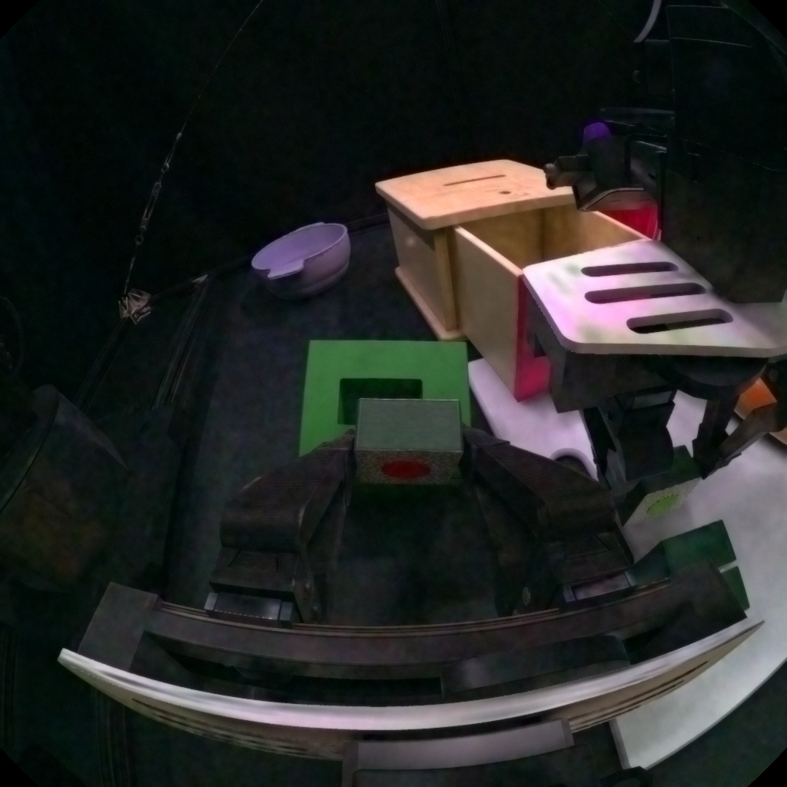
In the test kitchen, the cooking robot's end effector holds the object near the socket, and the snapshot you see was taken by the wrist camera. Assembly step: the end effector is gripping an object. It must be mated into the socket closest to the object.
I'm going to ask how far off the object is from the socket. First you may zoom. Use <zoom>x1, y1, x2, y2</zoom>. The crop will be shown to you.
<zoom>250, 340, 510, 600</zoom>
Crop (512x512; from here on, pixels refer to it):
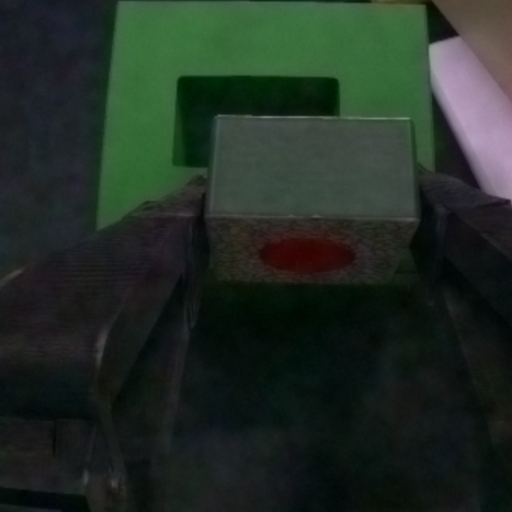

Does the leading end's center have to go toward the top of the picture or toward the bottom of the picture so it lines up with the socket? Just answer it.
up

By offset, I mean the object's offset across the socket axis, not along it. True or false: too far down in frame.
True

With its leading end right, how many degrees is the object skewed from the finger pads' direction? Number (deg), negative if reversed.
0

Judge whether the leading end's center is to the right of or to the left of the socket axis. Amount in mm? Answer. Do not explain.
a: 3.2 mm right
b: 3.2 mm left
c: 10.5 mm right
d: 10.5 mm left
c

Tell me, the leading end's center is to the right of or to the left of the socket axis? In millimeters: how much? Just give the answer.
10.5 mm right

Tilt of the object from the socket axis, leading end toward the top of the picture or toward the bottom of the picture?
down

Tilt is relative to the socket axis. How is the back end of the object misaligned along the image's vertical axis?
Tilted up

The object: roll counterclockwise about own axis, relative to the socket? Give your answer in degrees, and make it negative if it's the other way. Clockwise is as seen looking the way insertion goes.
0

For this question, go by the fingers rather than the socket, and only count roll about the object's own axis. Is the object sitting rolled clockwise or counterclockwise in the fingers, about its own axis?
clockwise
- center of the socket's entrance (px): (256, 121)
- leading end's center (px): (303, 237)
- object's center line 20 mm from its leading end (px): (306, 202)
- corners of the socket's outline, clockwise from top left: (177, 74), (339, 77), (340, 171), (171, 168)
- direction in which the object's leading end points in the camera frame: [-0.01, 0.51, 0.86]
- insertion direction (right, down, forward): [0.00, 0.31, 0.95]
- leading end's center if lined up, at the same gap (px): (256, 118)
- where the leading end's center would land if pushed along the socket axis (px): (302, 239)
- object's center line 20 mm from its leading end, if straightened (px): (306, 223)
